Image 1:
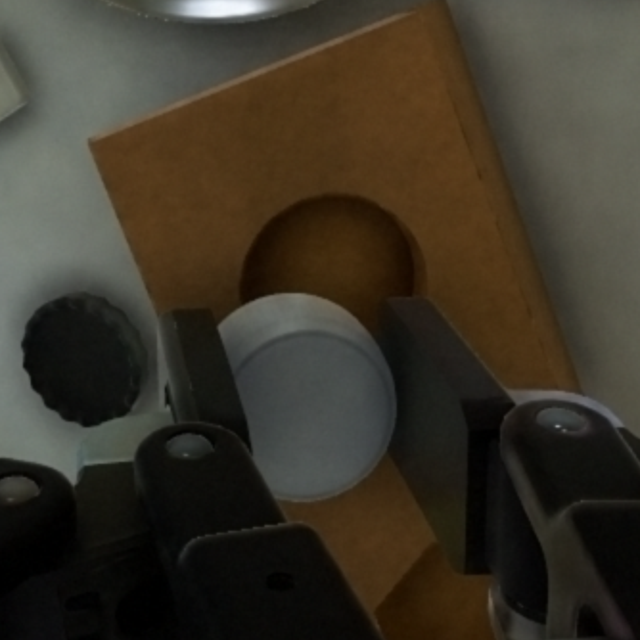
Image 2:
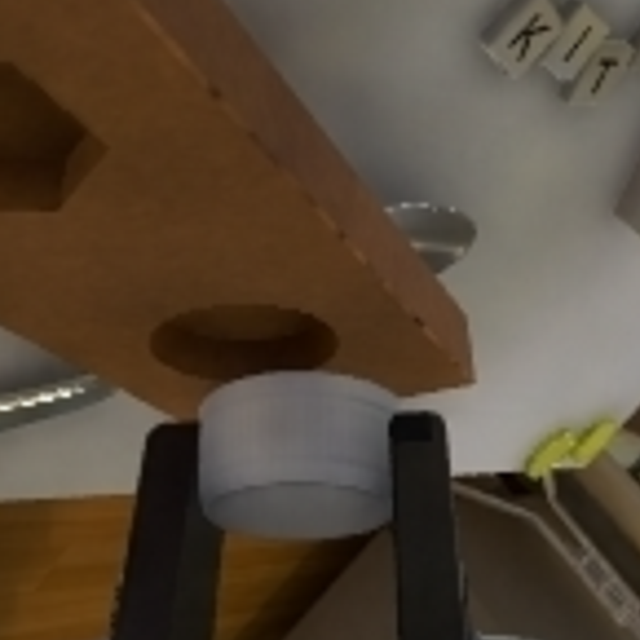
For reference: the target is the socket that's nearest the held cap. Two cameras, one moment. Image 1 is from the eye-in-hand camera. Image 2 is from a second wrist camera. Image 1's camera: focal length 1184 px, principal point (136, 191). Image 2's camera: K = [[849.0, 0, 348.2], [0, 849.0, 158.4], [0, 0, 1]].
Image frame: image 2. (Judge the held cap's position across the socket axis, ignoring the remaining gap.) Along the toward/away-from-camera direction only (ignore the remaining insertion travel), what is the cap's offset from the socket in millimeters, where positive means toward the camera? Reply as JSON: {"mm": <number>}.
{"mm": 12.6}
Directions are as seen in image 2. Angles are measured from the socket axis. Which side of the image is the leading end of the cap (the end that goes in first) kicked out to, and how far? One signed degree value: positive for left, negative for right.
-2°
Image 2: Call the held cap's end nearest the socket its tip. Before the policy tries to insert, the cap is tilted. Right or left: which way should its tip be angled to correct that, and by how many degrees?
Left, 2 degrees
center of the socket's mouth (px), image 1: (334, 287)
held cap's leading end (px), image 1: (287, 385)
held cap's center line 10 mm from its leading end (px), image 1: (302, 408)
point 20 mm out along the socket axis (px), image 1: (363, 313)
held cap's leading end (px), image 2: (302, 415)
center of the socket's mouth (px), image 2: (244, 346)
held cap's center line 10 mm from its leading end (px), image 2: (300, 489)
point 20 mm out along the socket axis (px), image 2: (241, 475)
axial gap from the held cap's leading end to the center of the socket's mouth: 15.6 mm
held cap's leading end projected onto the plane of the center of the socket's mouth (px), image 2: (300, 311)
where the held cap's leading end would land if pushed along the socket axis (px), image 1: (271, 359)
